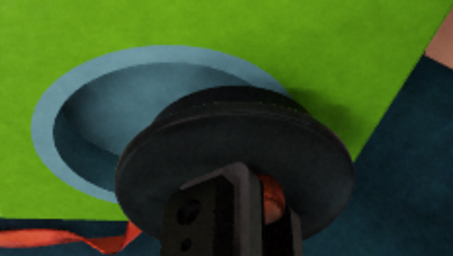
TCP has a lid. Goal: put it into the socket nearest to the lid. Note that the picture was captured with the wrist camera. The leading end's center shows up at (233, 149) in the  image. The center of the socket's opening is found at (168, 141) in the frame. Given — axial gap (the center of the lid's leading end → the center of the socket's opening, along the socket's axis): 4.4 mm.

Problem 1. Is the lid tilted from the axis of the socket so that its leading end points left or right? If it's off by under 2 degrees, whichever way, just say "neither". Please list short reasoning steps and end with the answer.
Leading end at (233, 149)
10 mm back along its center line: (234, 177)
If it were straight, that would be at (236, 179)
The difference has a component of 2.2 px left
At about 3.73 px/mm, that's 2.2 / 3.73 = 0.6 mm
Its back end leans asin(0.6 / 10) = 3° that way, so its leading end points right
So: right
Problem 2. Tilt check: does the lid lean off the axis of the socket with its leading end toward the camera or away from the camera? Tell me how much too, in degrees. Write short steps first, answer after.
Leading end at (233, 149)
10 mm back along its center line: (234, 177)
If it were straight, that would be at (236, 179)
The difference has a component of 1.7 px toward the camera
At about 2.05 px/mm, that's 1.7 / 2.05 = 0.8 mm
Its back end leans asin(0.8 / 10) = 5° that way, so its leading end points away from the camera
So: away, 5 degrees
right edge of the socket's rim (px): (279, 134)
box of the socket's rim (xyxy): [53, 62, 279, 199]
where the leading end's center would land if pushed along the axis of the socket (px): (231, 136)
